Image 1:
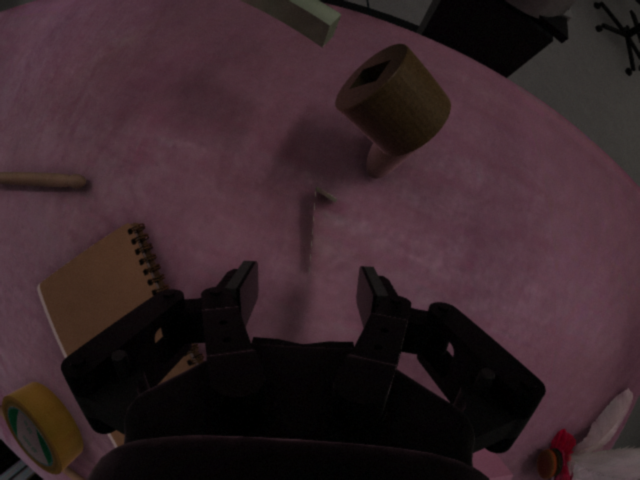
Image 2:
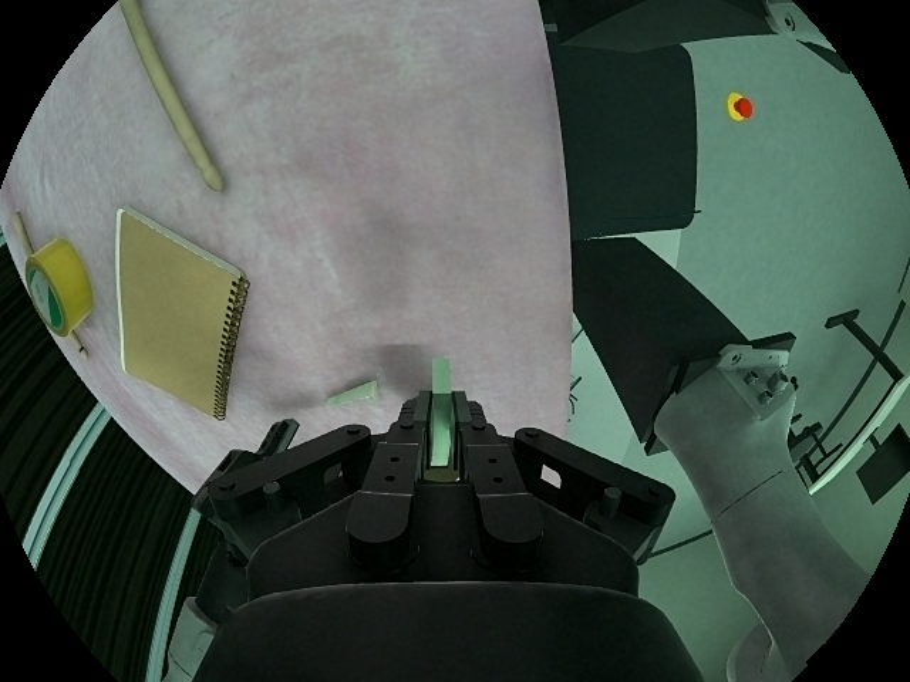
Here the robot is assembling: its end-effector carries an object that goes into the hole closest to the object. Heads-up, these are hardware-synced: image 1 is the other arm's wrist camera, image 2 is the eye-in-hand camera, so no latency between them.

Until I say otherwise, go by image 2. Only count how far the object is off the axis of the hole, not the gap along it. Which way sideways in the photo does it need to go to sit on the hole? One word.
left
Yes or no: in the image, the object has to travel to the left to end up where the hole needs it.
Yes
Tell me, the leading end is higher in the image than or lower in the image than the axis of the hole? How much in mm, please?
Lower, 2.6 mm
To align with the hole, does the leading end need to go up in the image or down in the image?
Up
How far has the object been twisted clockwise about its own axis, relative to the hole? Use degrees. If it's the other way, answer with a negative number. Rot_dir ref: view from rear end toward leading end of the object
-1
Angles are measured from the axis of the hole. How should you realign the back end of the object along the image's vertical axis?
Tilt it down
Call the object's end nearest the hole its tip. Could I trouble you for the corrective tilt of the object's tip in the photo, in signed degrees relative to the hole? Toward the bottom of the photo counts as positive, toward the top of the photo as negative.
-21°
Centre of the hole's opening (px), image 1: x=369, y=74
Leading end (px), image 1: x=331, y=31
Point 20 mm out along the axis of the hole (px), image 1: x=341, y=47
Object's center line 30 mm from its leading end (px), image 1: x=279, y=2
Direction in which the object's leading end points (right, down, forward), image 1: [0.82, 0.55, 0.17]
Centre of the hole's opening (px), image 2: x=436, y=451
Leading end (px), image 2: x=438, y=451
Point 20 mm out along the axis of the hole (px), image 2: x=436, y=448
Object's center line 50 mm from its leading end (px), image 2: x=440, y=408
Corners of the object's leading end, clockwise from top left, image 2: x=430, y=438, x=445, y=438, x=447, y=465, x=430, y=465
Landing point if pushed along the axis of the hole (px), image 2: x=439, y=454
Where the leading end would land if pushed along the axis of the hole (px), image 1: x=373, y=71
